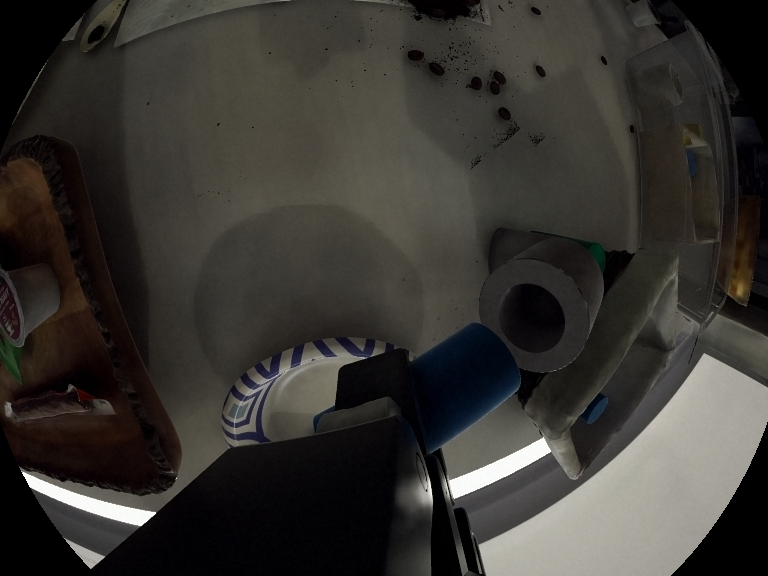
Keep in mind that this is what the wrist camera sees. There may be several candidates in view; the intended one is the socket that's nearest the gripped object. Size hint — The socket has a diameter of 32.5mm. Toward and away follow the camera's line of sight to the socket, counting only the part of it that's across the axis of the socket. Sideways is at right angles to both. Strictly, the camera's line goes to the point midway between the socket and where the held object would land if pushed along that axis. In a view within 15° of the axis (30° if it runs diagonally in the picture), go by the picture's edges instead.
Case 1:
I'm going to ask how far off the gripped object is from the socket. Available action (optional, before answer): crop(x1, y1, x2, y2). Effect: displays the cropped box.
crop(430, 250, 630, 450)
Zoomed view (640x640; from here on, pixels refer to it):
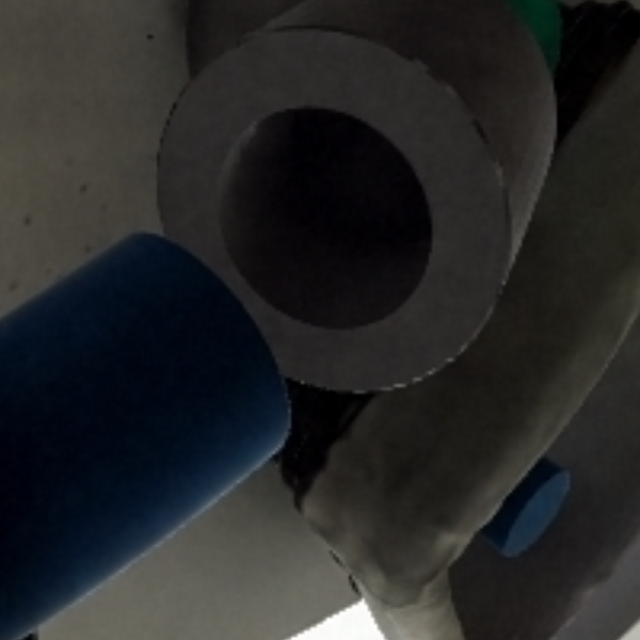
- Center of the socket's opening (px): [319, 223]
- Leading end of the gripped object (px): [200, 343]
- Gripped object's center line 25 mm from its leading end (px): [8, 478]
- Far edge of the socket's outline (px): [255, 292]
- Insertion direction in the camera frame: [0.75, -0.31, 0.59]
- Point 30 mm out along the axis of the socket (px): [218, 331]
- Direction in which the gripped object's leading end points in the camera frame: [0.86, -0.47, 0.20]
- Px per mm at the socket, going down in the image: 7.2
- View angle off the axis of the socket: 33 degrees
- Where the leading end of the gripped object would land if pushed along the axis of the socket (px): [318, 219]
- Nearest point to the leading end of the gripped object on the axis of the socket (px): [201, 348]
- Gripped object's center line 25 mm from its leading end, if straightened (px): [58, 476]
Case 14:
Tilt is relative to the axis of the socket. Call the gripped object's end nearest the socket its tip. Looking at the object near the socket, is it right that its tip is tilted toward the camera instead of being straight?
Yes
